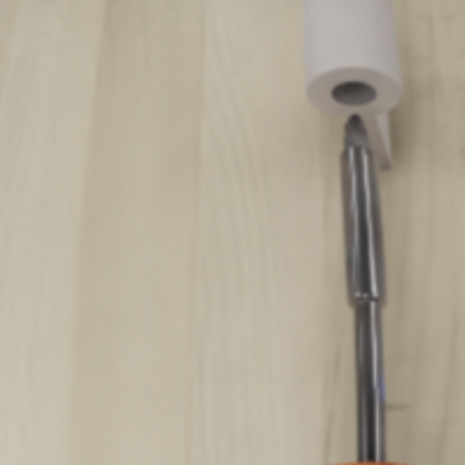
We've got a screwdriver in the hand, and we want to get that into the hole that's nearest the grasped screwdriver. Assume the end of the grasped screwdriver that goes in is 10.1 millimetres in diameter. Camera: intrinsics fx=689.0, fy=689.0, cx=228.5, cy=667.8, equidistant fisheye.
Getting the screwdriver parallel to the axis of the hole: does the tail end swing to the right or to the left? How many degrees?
1.3° left

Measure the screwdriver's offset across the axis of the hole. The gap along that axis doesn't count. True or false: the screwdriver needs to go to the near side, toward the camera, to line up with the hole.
True

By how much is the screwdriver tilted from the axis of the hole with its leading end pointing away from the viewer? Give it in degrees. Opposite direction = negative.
4.7
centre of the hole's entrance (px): (354, 93)
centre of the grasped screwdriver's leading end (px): (354, 116)
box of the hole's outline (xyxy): [331, 81, 376, 105]
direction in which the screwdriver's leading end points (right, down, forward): [0.01, -0.99, -0.11]
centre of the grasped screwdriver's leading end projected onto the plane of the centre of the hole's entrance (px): (353, 97)
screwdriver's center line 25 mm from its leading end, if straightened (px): (358, 189)
